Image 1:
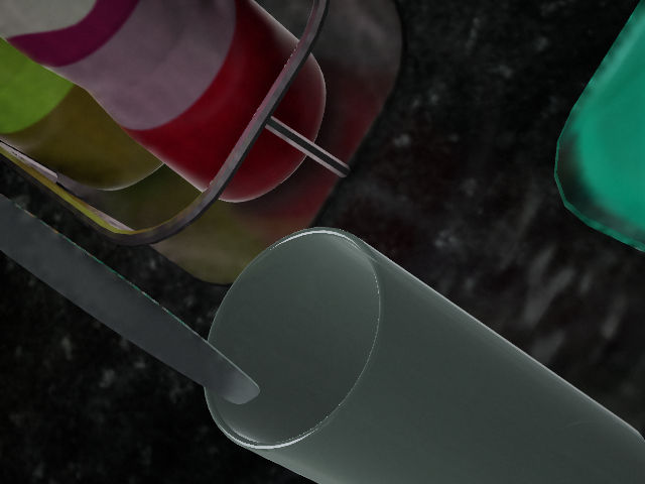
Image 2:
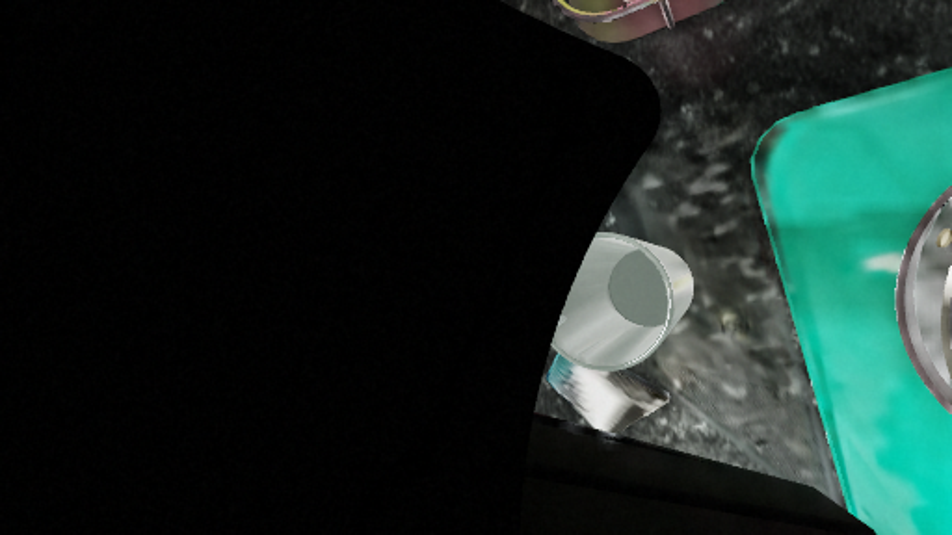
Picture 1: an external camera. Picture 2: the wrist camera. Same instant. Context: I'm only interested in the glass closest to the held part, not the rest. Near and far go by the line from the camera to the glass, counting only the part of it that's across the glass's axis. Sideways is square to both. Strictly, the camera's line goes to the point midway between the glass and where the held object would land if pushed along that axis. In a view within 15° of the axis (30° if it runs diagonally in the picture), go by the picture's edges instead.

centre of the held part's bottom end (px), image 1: (251, 398)
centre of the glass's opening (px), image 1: (291, 336)
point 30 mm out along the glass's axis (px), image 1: (220, 296)
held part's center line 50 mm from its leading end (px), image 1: (131, 318)
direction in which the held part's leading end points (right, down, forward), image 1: [0.62, 0.46, 0.63]
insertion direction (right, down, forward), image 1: [0.63, 0.38, 0.68]
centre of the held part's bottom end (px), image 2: (559, 315)
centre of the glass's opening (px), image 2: (599, 302)
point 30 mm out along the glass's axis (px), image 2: (581, 308)
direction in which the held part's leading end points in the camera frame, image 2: [0.41, 0.04, 0.91]
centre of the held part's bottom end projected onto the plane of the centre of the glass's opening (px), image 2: (561, 314)
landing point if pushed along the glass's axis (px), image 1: (258, 401)
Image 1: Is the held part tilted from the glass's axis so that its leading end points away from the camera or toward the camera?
toward
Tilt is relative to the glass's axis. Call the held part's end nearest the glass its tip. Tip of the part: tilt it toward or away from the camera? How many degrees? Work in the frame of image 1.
Away, 2.8°
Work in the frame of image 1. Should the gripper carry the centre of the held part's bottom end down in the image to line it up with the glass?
no
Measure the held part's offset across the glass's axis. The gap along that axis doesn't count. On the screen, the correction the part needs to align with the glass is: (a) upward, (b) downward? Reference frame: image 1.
(a) upward
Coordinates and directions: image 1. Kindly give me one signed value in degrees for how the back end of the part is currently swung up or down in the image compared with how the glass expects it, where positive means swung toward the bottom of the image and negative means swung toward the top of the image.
-4.4°
